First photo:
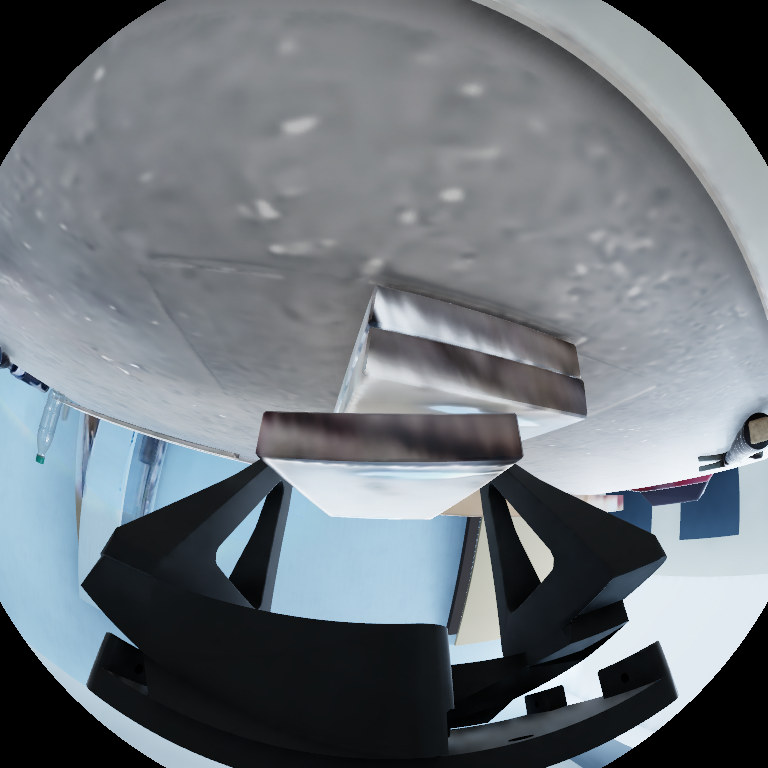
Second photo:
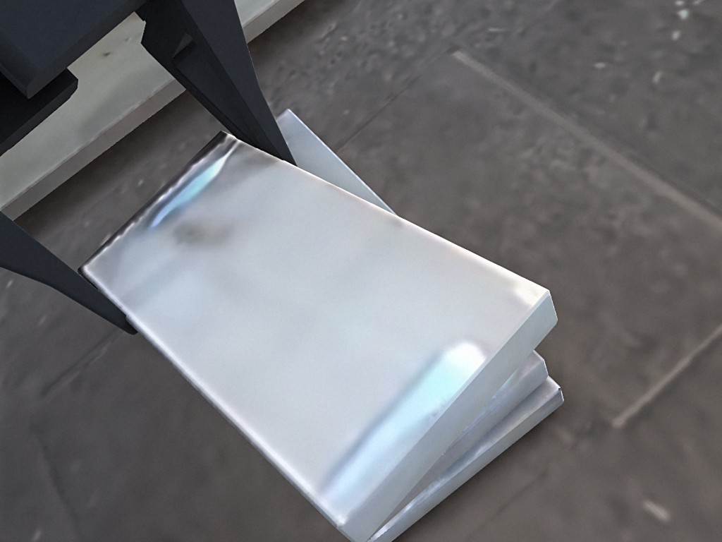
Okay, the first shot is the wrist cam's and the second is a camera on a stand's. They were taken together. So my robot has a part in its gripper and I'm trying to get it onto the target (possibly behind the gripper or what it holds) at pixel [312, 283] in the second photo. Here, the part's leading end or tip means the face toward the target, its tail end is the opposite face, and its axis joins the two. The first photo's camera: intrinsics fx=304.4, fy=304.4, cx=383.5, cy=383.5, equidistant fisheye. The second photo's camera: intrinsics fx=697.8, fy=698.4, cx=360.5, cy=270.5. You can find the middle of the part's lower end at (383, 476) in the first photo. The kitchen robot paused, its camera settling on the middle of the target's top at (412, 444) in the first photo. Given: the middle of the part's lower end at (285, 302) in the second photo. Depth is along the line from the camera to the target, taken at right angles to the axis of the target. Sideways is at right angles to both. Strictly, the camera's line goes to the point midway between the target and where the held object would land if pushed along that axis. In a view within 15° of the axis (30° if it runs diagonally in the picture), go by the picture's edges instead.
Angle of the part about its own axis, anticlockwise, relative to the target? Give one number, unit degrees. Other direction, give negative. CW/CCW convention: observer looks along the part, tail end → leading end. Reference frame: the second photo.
12
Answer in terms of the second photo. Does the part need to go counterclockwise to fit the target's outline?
No
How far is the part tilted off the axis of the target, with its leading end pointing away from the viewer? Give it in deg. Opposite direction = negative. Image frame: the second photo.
-10
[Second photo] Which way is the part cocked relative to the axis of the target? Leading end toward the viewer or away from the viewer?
Toward
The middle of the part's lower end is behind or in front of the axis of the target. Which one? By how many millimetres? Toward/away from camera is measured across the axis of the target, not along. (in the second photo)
In front, 10.4 mm
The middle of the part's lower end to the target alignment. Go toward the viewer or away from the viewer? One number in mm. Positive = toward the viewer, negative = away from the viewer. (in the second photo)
-10.4
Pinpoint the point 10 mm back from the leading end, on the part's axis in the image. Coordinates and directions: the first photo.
(383, 495)
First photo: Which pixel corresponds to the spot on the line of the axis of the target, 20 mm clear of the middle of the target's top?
(407, 483)
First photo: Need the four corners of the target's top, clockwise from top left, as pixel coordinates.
(356, 369), (588, 419), (429, 466), (327, 450)
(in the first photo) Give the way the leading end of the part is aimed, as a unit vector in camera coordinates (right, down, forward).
[0.02, -0.86, 0.52]
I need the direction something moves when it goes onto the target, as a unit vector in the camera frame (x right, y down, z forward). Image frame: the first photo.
[0.13, -0.92, 0.37]
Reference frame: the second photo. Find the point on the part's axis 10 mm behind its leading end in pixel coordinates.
(271, 284)
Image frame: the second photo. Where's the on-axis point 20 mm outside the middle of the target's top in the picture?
(289, 257)
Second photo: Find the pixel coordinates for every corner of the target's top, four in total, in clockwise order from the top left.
(141, 226), (288, 106), (550, 363), (347, 539)
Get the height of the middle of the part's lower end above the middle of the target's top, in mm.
17.2 mm
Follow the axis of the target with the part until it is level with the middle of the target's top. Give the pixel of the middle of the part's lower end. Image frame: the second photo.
(306, 322)
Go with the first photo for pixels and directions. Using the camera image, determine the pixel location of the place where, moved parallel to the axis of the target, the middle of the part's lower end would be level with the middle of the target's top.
(387, 444)
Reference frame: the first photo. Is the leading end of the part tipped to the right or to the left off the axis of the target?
Left
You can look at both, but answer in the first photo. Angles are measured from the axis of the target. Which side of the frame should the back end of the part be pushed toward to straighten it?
Left
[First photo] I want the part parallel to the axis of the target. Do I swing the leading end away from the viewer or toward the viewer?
Toward
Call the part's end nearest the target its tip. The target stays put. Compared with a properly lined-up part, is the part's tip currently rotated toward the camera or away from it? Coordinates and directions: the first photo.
The tip is rotated 9° away from the camera.
